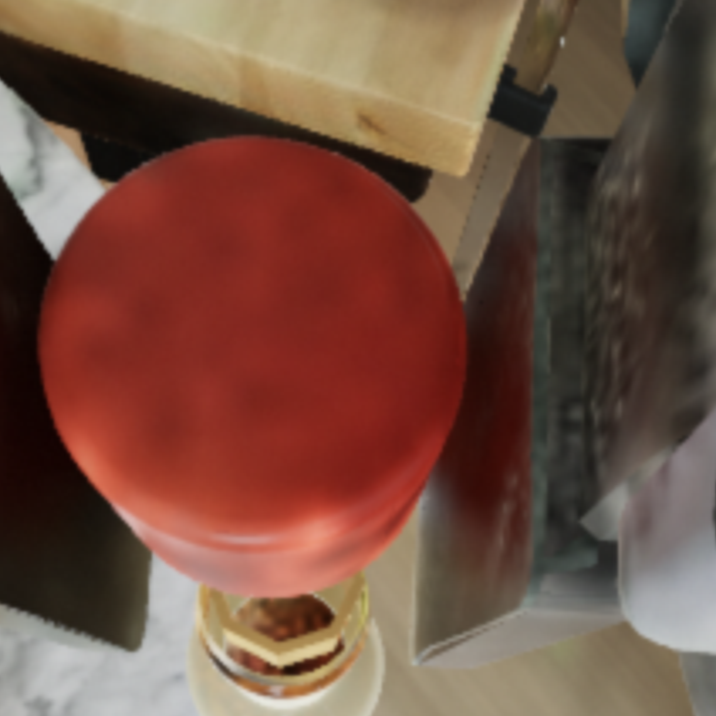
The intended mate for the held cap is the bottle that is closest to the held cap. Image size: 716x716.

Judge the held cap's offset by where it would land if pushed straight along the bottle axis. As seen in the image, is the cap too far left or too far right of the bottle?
Too far left

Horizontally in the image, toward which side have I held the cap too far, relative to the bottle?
The left.

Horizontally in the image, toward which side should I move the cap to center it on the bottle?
The right.

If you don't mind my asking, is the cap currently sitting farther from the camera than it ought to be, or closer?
farther

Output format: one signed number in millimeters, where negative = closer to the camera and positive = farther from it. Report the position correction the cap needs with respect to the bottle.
-1.6
